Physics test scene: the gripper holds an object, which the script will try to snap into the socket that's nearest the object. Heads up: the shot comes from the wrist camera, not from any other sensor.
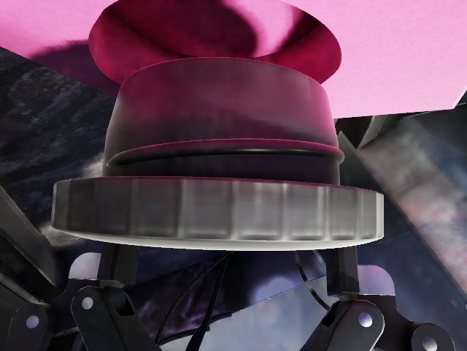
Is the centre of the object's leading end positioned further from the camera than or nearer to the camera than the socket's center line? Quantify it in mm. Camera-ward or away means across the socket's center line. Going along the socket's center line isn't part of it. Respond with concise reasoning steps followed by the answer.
Leading end at [225, 104], socket at [214, 70]
Gap along the axis ≈ 8.6 mm
Pushed straight in, it lands at [226, 78]
Its miss has a component of 7.3 px further from the camera
Scale that way ≈ 1.33 px/mm
Offset = 7.3 / 1.33 = 5.5 mm
=> further, 5.5 mm
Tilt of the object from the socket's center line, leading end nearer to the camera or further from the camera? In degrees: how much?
further, 1°
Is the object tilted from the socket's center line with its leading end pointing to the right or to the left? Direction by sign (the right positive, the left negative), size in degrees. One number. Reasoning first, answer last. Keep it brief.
Leading end at [225, 104]
30 mm back along its center line: [221, 197]
If it were straight, that would be at [220, 197]
The difference has a component of 0.6 px to the right
At about 3.2 px/mm, that's 0.6 / 3.2 = 0.2 mm
Its back end leans asin(0.2 / 30) = 0° that way
=> 0
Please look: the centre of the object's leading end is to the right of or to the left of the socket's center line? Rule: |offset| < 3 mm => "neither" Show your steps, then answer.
Leading end at [225, 104], socket at [214, 70]
Gap along the axis ≈ 8.6 mm
Pushed straight in, it lands at [226, 78]
Its miss has a component of 11.8 px to the right
Scale that way ≈ 3.16 px/mm
Offset = 11.8 / 3.16 = 3.7 mm
=> right
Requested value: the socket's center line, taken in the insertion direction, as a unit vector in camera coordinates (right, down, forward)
[0.04, -0.99, 0.11]
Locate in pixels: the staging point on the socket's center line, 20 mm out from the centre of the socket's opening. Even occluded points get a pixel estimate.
[211, 134]
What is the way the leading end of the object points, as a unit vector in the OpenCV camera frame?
[0.03, -0.99, 0.12]
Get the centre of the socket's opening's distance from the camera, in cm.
10.3 cm
